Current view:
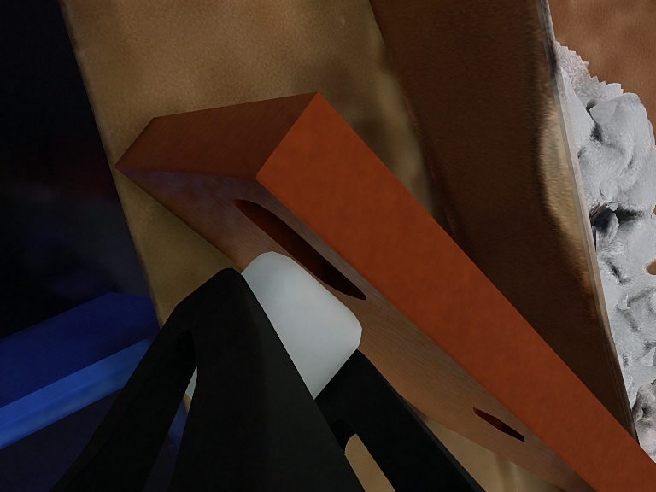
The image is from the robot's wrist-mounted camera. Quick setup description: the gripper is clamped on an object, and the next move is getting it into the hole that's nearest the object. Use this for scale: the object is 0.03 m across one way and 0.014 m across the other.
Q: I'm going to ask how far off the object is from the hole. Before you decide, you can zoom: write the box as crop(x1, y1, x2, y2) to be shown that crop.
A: crop(180, 40, 490, 350)
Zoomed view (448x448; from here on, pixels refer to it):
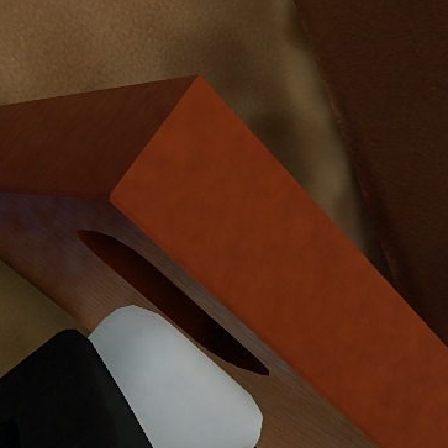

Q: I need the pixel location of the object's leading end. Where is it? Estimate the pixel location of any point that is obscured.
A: (207, 356)

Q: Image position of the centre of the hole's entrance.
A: (175, 305)

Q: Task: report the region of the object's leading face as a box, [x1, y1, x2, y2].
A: [138, 297, 268, 410]

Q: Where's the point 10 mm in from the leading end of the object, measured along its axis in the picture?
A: (158, 414)

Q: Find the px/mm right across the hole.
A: 7.4

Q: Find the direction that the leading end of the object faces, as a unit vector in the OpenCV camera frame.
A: [0.65, -0.76, 0.08]

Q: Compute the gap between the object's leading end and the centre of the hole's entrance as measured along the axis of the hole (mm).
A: 3.3 mm

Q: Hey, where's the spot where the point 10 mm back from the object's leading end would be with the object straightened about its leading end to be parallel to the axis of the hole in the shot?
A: (164, 419)

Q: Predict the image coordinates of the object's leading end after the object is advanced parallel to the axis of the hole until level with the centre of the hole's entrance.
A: (220, 336)

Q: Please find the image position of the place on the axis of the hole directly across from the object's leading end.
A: (161, 325)

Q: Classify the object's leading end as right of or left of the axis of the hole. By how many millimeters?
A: right, 7.3 mm

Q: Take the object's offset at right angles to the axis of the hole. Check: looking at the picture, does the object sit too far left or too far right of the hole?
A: Too far right

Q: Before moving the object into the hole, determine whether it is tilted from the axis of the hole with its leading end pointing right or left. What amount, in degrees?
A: right, 6.1 deg

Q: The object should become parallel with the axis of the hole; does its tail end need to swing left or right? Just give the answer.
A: right

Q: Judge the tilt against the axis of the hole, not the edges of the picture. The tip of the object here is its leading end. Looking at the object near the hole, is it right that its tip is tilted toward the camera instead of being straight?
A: Yes

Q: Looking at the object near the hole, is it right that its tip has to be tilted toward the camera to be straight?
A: No

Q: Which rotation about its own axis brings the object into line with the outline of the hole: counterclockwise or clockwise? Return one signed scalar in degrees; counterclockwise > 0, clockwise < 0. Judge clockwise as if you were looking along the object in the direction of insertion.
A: 16.2
